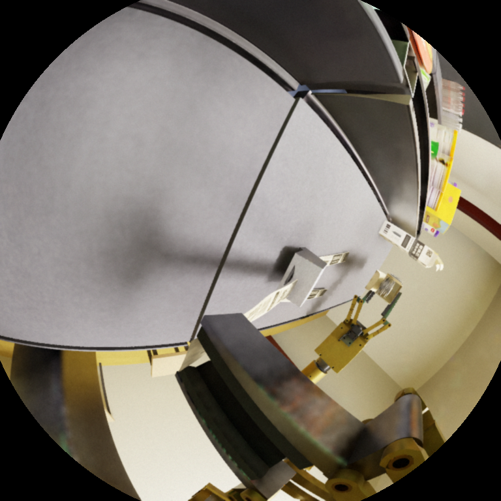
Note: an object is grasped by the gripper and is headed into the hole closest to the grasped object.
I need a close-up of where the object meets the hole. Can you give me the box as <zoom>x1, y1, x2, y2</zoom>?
<zoom>230, 240, 330, 340</zoom>
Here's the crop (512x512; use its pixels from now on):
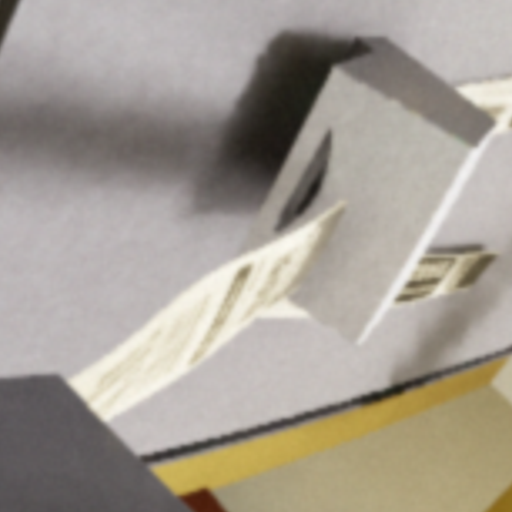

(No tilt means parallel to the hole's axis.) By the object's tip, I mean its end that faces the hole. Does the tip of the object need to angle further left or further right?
Further right

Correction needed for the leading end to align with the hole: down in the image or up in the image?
up

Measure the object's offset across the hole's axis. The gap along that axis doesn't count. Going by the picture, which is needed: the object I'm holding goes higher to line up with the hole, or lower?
higher

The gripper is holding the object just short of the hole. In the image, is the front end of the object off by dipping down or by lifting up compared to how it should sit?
down

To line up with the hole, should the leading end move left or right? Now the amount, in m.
left, 0.0073 m

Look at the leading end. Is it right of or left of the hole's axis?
right

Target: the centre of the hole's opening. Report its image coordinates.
(309, 185)

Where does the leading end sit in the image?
(324, 245)

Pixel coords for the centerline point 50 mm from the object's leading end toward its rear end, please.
(256, 295)

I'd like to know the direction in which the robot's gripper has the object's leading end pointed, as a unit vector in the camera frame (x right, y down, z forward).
[0.47, -0.01, 0.88]

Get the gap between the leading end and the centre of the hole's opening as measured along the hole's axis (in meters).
0.0079 m

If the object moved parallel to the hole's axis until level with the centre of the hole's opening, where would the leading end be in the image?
(334, 236)
